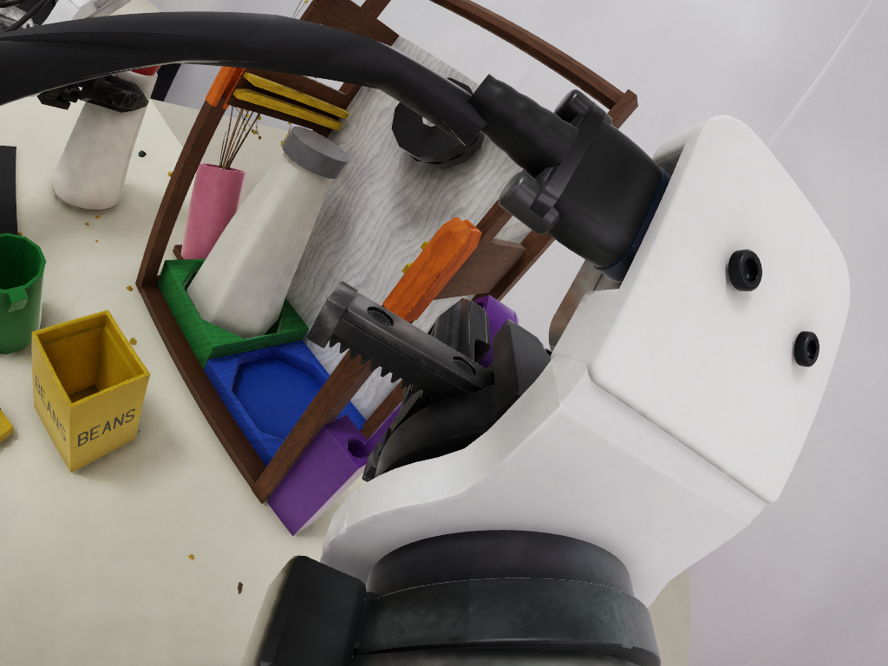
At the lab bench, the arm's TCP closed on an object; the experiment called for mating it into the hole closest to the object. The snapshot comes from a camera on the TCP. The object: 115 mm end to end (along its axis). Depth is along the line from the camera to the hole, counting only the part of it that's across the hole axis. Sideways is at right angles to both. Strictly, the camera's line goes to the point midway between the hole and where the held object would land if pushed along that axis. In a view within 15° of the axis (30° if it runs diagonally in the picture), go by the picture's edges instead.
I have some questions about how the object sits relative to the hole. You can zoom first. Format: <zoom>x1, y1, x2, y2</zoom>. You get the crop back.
<zoom>310, 420, 410, 520</zoom>
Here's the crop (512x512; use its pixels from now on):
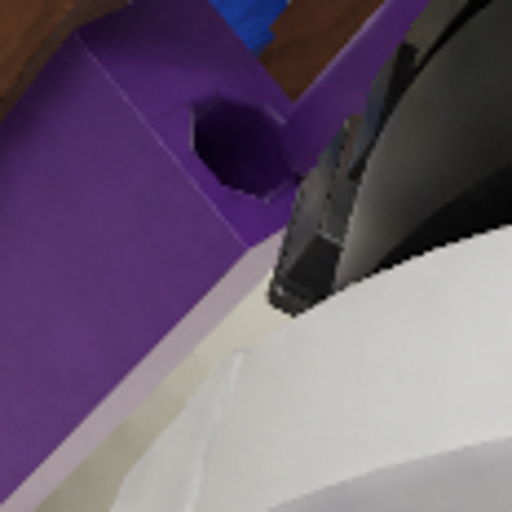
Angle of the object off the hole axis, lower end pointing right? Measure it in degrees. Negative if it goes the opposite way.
0
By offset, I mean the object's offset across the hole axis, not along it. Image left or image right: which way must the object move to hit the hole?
Image left
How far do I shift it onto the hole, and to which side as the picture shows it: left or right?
6 mm to the left
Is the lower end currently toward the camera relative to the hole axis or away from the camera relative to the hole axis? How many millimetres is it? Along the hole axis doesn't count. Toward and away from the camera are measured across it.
away, 3 mm
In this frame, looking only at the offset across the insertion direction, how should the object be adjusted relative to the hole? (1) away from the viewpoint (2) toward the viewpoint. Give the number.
2
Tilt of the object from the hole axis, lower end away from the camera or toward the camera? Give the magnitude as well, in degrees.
away, 13°
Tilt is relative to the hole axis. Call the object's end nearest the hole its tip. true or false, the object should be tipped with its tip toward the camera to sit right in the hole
true
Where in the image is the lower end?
(312, 152)
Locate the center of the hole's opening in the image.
(246, 142)
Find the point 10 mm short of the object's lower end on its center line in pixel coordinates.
(350, 112)
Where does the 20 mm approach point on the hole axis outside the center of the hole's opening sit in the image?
(343, 35)
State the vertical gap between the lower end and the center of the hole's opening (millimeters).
3 mm
